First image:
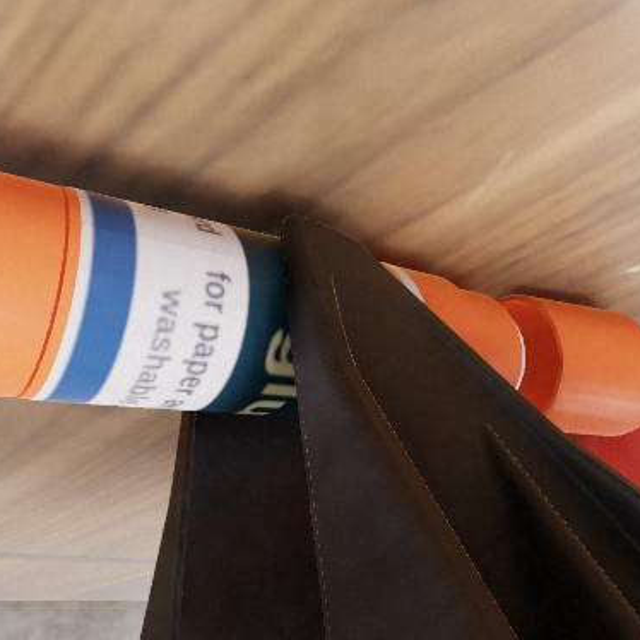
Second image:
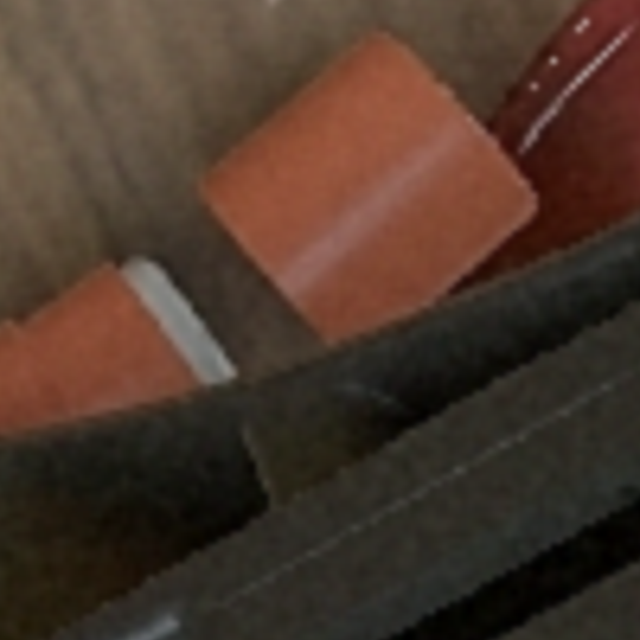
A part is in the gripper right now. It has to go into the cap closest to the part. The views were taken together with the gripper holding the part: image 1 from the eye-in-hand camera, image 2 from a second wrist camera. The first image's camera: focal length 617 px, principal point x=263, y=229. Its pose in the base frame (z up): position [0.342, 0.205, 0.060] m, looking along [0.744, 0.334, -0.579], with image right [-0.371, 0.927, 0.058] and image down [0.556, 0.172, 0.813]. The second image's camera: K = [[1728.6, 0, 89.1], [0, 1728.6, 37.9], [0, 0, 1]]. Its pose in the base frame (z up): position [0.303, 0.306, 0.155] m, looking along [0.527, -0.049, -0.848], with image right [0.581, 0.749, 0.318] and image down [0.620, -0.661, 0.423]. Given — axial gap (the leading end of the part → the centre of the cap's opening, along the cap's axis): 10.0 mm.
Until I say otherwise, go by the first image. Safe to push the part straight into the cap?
Not yet. Tilt the part's rear end 11° further from the camera, pivoting on its leading end. Move the part 2.7 mm further from the camera. Then slide it straight in.
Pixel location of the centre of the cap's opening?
x=511, y=359
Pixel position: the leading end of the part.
x=479, y=356
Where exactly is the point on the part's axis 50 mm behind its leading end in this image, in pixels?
x=254, y=322
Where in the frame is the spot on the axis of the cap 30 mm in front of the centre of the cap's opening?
x=380, y=342
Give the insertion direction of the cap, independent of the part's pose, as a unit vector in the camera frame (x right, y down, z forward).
[0.93, 0.17, 0.33]
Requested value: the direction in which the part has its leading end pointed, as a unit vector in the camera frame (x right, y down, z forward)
[0.84, 0.21, 0.50]
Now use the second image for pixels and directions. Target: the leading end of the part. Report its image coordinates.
x=199, y=330
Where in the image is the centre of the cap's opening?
x=275, y=274
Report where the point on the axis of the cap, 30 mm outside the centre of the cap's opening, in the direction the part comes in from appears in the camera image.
x=67, y=454
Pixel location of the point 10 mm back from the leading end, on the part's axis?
x=123, y=386
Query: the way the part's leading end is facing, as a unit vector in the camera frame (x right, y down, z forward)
[0.81, -0.57, 0.11]
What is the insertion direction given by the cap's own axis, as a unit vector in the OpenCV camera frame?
[0.75, -0.66, -0.05]
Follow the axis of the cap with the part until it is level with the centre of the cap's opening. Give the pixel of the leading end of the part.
x=269, y=269
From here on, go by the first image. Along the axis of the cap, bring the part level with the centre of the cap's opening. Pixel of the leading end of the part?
x=521, y=362
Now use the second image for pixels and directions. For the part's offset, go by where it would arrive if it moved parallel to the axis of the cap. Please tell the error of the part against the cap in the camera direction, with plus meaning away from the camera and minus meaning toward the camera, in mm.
-2.6 mm
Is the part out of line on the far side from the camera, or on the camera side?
On the camera side, 2.6 mm.
